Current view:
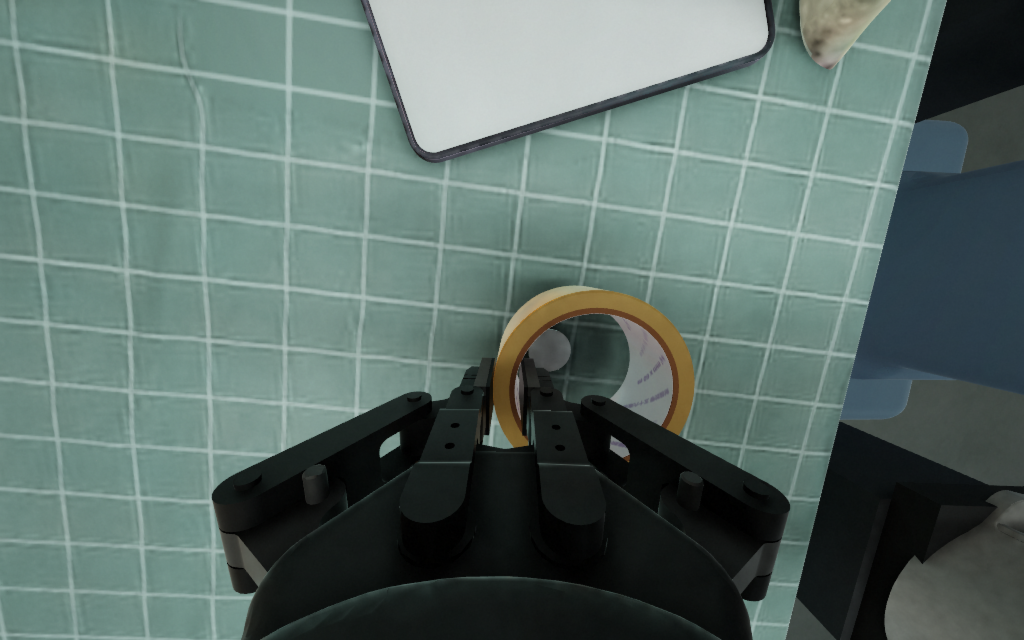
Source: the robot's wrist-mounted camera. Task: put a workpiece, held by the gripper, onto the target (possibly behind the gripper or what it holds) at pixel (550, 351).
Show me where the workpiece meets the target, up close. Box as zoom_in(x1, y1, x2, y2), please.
zoom_in(440, 200, 690, 450)
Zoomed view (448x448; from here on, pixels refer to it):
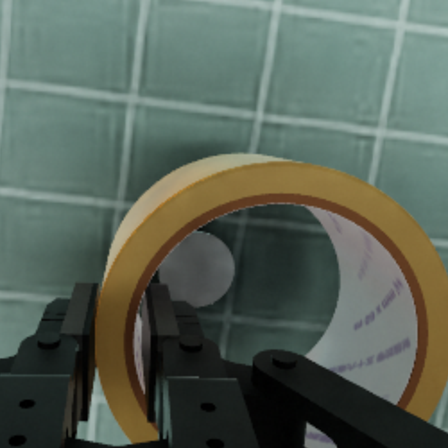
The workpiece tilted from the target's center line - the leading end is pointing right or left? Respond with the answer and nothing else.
Right
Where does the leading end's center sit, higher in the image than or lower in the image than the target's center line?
Lower
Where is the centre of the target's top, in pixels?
(197, 271)
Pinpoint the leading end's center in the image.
(236, 285)
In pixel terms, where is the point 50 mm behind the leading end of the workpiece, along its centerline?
(271, 337)
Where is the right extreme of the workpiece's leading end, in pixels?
(369, 285)
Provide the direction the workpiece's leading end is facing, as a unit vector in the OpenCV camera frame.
[0.01, -0.15, 0.99]
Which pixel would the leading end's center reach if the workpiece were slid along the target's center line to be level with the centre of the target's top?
(232, 280)
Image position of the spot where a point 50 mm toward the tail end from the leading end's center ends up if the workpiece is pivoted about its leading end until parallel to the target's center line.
(284, 337)
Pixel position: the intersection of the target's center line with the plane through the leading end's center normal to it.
(201, 276)
